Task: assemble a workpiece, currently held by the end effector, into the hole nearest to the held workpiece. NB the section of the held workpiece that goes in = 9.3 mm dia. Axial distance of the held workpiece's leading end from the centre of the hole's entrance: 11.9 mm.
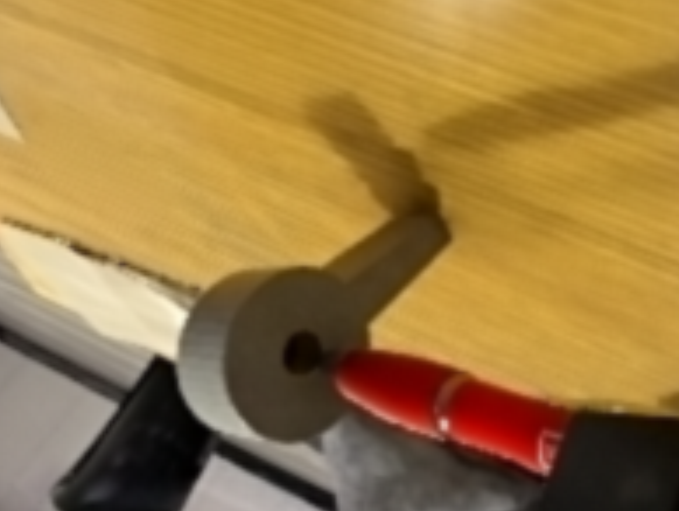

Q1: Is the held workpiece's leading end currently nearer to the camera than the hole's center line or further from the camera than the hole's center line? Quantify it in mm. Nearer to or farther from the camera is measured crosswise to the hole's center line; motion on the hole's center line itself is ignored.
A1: 2.0 mm nearer
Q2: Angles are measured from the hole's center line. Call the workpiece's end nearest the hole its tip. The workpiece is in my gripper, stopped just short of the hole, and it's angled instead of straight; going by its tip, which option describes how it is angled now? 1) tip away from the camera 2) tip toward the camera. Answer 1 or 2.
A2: 1
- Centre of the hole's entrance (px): (302, 353)
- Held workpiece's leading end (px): (322, 361)
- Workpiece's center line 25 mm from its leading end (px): (381, 380)
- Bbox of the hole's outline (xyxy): [283, 330, 321, 376]
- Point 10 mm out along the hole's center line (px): (326, 355)
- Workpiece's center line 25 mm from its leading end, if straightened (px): (389, 367)
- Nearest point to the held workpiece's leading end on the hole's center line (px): (330, 355)
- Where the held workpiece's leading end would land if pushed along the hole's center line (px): (294, 358)
